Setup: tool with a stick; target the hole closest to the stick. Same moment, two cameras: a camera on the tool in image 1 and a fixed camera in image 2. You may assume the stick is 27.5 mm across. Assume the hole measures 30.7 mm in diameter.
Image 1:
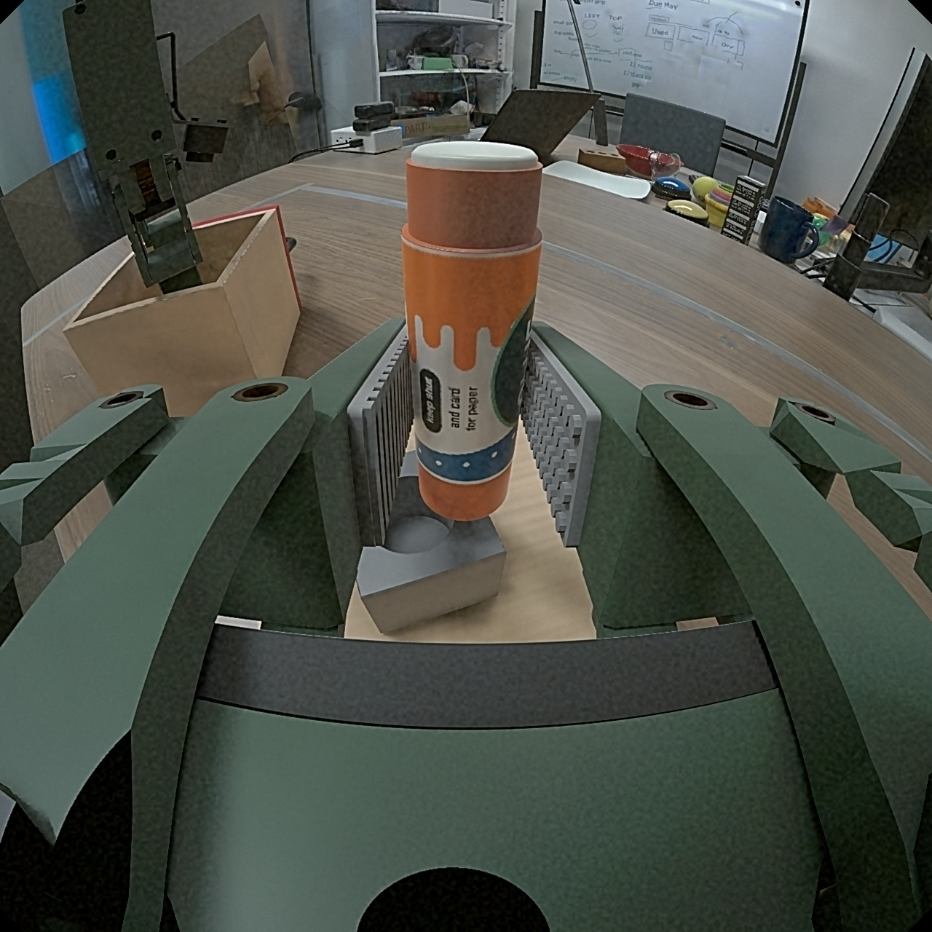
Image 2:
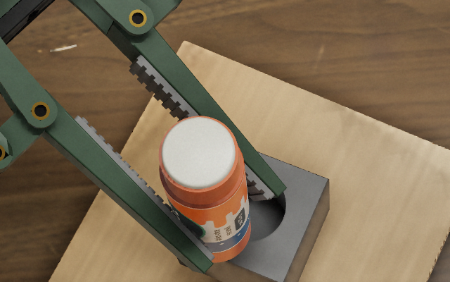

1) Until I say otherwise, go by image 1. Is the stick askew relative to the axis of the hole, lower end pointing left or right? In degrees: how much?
1° left
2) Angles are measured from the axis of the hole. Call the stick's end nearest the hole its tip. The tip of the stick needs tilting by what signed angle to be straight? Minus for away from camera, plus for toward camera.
-4°
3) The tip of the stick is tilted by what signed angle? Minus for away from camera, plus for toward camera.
+4°
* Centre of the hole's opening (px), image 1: [409, 512]
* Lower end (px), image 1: [463, 484]
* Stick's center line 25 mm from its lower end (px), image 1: [465, 425]
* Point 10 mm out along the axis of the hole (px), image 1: [406, 495]
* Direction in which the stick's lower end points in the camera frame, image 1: [-0.02, 0.66, 0.75]
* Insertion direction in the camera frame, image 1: [-0.01, 0.61, 0.79]
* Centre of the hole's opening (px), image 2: [248, 205]
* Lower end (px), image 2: [215, 228]
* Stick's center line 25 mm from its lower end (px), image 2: [211, 211]
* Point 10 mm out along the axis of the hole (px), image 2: [246, 197]
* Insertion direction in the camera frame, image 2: [0.09, 0.38, 0.92]
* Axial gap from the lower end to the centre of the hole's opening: 14.2 mm
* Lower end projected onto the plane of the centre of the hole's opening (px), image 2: [219, 239]
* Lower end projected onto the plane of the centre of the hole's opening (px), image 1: [463, 509]
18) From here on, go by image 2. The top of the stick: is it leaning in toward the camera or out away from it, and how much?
In toward the camera, 4 degrees
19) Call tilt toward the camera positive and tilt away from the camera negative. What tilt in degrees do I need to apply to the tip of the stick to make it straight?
+4°
